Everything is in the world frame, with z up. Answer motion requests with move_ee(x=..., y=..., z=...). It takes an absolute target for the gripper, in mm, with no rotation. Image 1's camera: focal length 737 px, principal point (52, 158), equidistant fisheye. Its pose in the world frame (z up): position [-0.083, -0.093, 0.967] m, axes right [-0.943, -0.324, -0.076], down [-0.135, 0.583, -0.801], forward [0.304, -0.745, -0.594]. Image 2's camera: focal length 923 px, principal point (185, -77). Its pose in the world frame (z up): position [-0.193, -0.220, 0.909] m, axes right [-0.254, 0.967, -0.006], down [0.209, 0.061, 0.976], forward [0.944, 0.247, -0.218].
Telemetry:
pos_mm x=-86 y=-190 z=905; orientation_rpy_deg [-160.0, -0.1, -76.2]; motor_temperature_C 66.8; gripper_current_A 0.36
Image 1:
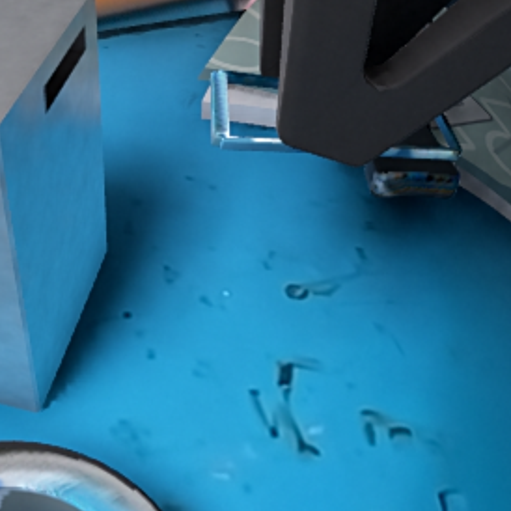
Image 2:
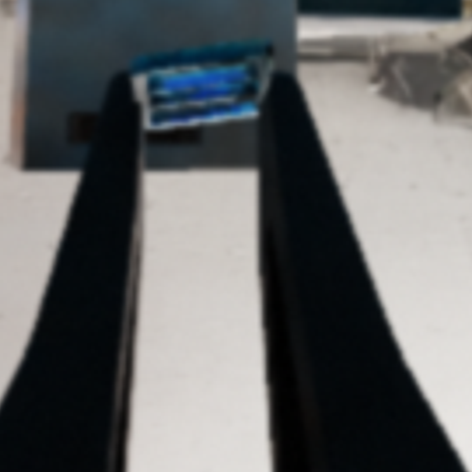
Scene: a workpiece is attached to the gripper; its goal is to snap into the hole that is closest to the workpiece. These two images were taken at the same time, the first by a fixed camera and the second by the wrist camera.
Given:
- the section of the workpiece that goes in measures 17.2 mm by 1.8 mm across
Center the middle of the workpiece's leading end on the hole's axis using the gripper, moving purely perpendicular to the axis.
move_ee(x=-86, y=-194, z=907)

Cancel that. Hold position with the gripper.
move_ee(x=-86, y=-190, z=905)
